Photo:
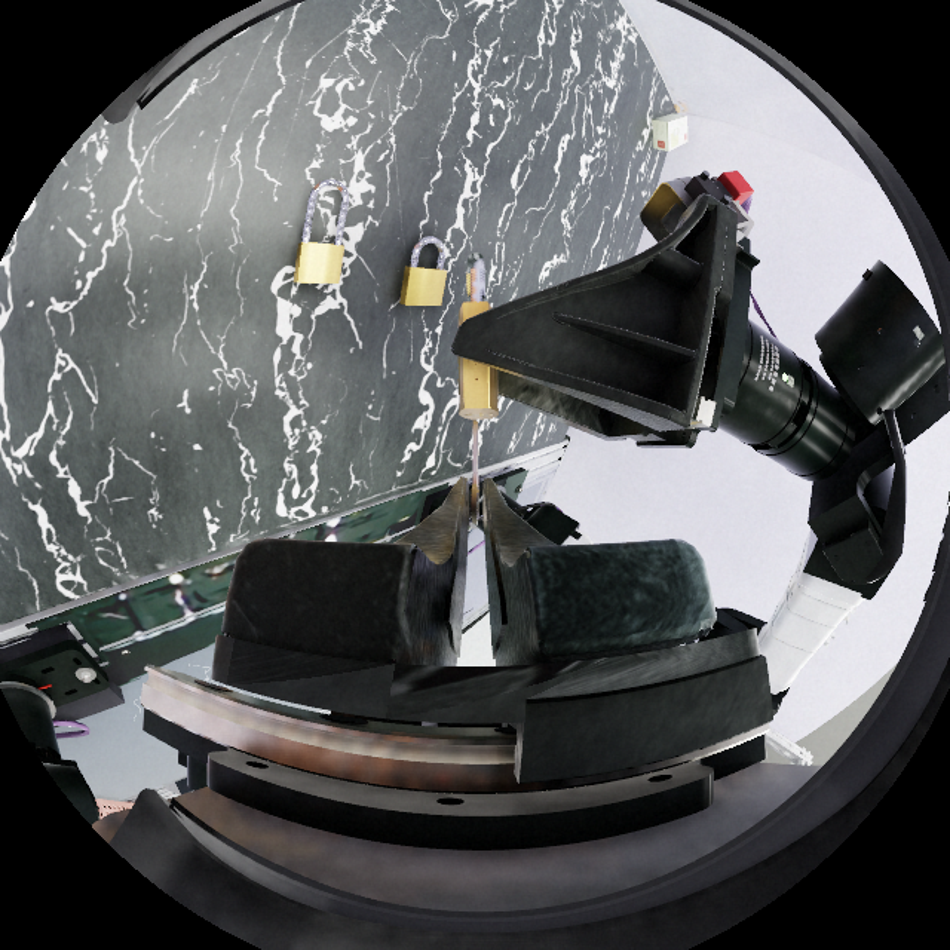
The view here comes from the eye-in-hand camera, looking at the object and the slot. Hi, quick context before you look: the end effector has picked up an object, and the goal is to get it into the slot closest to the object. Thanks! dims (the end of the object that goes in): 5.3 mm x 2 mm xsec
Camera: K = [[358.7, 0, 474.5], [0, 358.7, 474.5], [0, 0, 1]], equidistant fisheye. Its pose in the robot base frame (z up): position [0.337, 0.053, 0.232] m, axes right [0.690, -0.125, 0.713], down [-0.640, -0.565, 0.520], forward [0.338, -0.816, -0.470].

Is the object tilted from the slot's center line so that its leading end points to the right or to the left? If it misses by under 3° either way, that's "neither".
neither
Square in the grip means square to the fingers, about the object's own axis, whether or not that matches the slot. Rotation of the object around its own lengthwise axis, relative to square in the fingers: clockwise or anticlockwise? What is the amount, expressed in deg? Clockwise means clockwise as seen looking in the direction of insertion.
Unclear from this view: somewhere between 12° clockwise and 41° anticlockwise. A closer look or another angle would help.
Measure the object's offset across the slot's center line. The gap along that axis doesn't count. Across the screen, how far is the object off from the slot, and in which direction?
2 mm to the left
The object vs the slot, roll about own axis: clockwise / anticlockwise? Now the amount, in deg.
Unclear from this view: somewhere between 26° clockwise and 27° anticlockwise. A closer look or another angle would help.
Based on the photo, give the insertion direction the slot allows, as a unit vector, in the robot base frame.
[0.60, 0.63, -0.49]
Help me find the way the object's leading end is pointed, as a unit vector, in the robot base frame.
[0.63, 0.58, -0.51]
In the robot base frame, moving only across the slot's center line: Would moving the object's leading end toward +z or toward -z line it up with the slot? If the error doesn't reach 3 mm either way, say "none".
none
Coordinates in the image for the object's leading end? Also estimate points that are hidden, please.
[475, 420]
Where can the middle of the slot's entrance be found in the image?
[479, 415]
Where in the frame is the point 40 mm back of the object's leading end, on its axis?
[475, 519]
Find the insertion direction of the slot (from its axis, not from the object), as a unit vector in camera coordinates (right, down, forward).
[-0.01, -1.00, -0.09]
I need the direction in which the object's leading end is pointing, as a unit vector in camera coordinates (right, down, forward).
[0.00, -1.00, -0.02]
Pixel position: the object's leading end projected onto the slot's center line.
[479, 420]
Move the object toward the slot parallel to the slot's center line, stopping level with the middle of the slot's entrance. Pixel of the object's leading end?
[475, 415]
